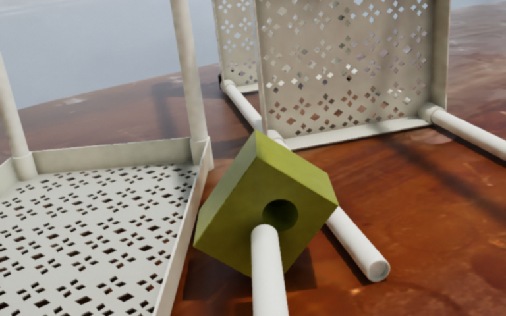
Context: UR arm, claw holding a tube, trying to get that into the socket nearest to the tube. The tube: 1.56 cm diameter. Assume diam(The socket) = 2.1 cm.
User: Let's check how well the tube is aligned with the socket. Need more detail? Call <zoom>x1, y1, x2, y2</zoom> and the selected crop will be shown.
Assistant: <zoom>210, 190, 330, 310</zoom>
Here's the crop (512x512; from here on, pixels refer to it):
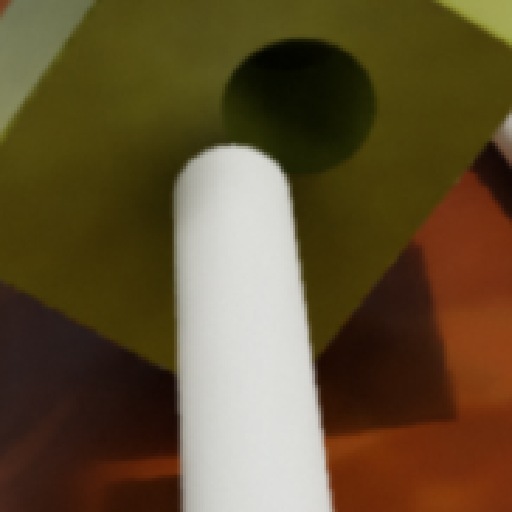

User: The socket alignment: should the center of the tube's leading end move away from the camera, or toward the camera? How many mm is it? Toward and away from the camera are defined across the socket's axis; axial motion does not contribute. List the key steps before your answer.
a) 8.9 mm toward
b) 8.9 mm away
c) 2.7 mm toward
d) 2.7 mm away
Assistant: Leading end at (231, 197), socket at (299, 108)
Gap along the axis ≈ 6.7 mm
Pushed straight in, it lands at (229, 172)
Its miss has a component of 57.2 px away from the camera
Scale that way ≈ 6.45 px/mm
Offset = 57.2 / 6.45 = 8.9 mm
So: a

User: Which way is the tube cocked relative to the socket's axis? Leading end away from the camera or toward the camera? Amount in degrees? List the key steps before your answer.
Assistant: If it were straight, the tube would be seen about 30° from end-on
It's seen about 28° from end-on
Its tail end leans 30 - 28 = 2° toward the camera, so its leading end points away from the camera
So: away, 2 deg

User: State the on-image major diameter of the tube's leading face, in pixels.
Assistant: 116 px

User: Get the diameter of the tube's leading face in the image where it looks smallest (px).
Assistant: 103 px

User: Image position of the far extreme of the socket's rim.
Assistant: (305, 175)

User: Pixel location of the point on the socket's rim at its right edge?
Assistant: (376, 100)

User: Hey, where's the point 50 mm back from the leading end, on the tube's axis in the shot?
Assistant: (248, 405)

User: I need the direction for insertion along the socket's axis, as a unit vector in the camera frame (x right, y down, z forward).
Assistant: [-0.01, -0.37, 0.93]

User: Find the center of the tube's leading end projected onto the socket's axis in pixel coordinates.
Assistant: (302, 131)

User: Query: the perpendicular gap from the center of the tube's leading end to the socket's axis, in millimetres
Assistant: 13.6 mm
